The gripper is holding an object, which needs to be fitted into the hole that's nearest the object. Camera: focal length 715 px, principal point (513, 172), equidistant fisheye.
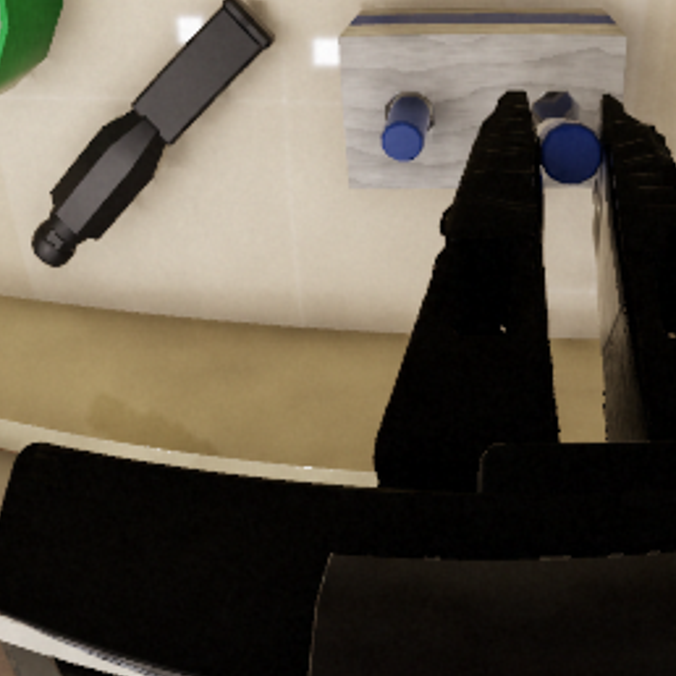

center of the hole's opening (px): (555, 114)
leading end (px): (554, 140)
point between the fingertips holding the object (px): (564, 135)
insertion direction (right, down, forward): [-0.04, -0.40, 0.91]
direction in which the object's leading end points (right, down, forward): [0.00, -0.09, 1.00]
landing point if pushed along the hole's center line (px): (547, 112)
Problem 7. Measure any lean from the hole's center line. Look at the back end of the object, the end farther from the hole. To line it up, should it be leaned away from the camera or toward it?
Away
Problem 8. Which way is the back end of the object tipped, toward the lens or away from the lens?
Toward the lens
